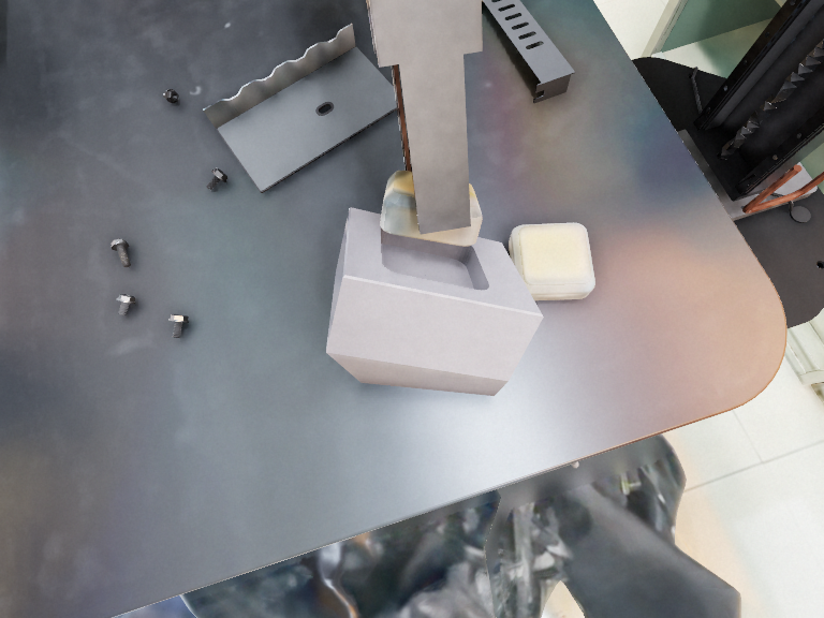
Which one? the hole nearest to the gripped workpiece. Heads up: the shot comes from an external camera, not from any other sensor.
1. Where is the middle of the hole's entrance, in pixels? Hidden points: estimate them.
(432, 254)
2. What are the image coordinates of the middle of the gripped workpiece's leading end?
(427, 222)
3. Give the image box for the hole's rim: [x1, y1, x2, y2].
[379, 221, 493, 293]
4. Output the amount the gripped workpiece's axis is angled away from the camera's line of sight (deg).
69 degrees
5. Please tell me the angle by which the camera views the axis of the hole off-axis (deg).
66 degrees
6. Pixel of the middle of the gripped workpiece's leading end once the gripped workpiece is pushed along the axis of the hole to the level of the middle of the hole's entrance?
(425, 229)
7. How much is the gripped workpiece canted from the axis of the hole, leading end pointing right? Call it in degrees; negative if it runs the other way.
6
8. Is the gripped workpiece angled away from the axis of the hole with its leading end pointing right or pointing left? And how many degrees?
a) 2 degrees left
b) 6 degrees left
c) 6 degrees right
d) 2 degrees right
c
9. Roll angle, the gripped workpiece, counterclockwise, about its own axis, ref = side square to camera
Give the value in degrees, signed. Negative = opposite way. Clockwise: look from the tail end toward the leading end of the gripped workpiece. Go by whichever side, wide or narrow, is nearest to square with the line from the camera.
5
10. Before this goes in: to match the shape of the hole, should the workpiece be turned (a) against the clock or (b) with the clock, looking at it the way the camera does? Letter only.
a
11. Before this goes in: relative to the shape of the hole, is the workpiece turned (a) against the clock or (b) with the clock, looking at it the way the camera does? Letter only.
b
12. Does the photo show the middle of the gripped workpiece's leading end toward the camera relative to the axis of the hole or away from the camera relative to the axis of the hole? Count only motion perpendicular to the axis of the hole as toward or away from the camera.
away
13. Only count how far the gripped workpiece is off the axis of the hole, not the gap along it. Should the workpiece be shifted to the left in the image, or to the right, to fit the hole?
It should be shifted to the right.
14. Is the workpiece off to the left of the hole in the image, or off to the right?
It's off to the left.
